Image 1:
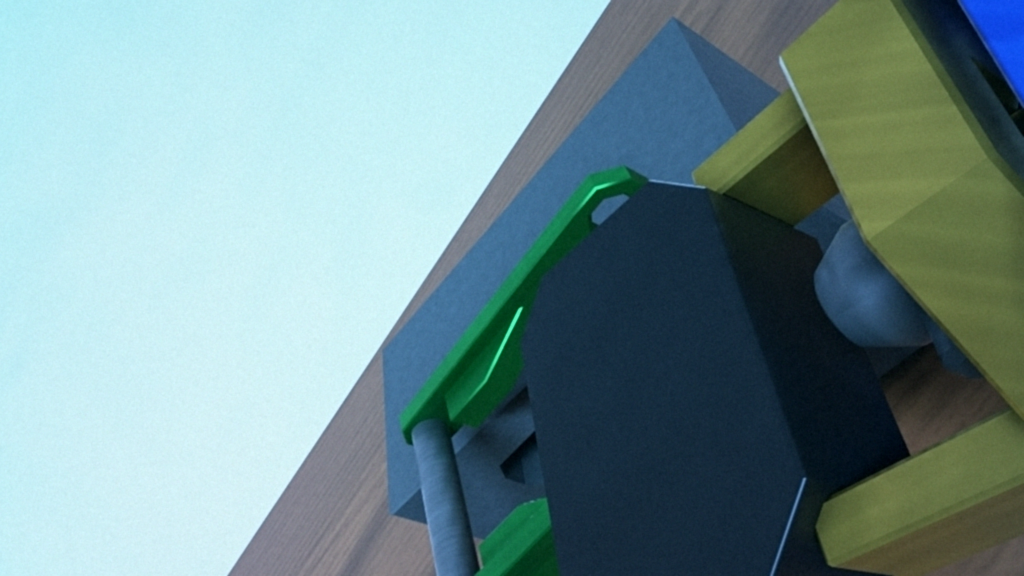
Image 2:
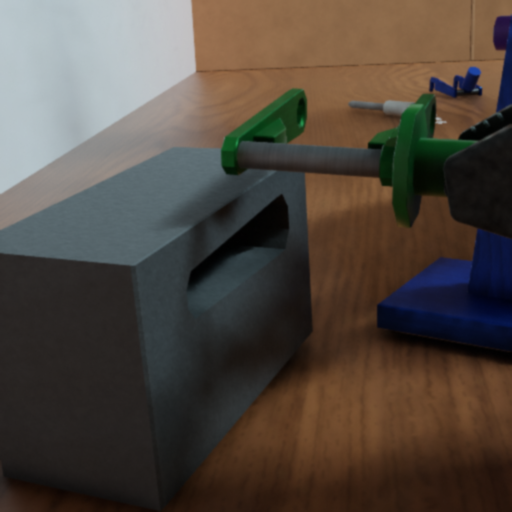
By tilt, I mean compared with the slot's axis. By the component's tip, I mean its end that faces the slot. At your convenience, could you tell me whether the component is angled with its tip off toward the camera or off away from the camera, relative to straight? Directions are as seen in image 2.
Toward
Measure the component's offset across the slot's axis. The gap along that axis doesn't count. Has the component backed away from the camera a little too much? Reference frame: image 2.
No
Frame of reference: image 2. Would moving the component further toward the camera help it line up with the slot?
No
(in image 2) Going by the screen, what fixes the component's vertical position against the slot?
Bring it lower
